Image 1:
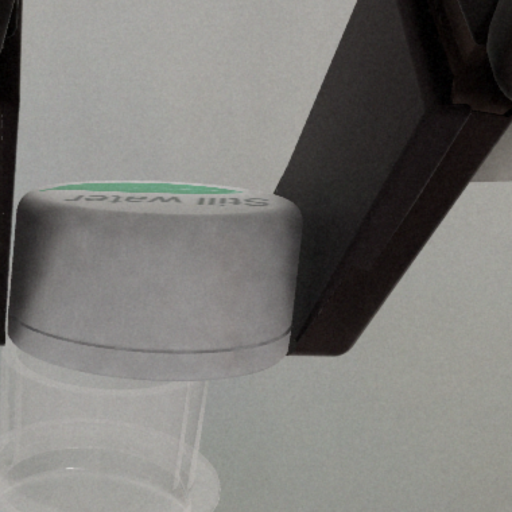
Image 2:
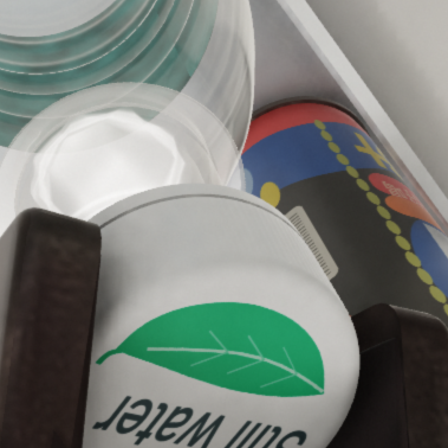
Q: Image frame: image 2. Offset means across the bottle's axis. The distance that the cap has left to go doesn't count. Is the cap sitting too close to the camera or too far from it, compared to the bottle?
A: Too far
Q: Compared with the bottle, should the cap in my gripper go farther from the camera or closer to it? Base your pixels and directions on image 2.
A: It should go closer to the camera.
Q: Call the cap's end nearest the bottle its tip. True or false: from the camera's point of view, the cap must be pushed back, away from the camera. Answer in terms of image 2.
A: False
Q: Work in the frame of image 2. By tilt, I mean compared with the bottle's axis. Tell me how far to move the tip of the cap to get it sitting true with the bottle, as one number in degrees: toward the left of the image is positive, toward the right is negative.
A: -3°
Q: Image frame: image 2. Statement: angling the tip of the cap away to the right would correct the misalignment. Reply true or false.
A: true
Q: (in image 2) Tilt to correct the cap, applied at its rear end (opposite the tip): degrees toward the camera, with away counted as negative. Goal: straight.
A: -4°
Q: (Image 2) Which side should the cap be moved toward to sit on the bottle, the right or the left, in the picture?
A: left
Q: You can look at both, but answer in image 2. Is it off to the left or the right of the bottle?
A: right
